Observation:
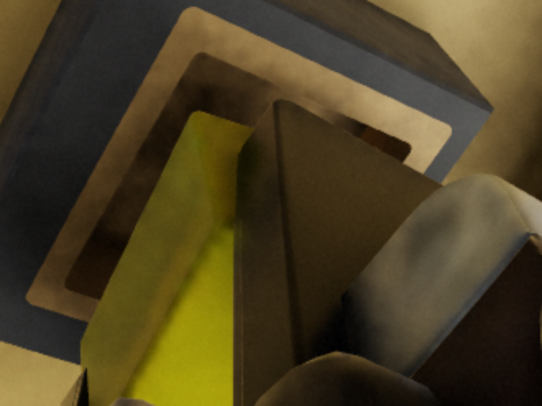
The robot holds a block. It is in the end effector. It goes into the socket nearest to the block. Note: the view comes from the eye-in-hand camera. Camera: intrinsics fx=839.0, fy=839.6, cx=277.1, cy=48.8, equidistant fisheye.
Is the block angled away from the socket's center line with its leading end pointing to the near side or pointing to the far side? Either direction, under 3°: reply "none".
none
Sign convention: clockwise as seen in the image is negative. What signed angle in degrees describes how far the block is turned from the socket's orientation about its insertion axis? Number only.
5
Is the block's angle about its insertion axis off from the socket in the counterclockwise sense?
Yes.
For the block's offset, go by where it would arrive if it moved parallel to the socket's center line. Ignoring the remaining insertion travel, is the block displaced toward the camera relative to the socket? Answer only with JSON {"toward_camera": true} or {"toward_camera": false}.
{"toward_camera": false}
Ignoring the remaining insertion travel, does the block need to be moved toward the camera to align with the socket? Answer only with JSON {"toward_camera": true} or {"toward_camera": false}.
{"toward_camera": true}
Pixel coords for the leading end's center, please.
[246, 266]
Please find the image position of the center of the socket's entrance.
[235, 220]
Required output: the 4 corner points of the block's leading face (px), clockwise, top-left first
[192, 104], [424, 180], [288, 385], [77, 341]
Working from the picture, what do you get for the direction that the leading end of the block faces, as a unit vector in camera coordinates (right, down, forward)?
[-0.20, -0.43, 0.88]
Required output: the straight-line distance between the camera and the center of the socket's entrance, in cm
9.1 cm
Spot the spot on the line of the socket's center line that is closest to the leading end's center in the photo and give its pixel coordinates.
[244, 252]
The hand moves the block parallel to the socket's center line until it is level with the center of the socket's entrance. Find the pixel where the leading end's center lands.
[237, 234]
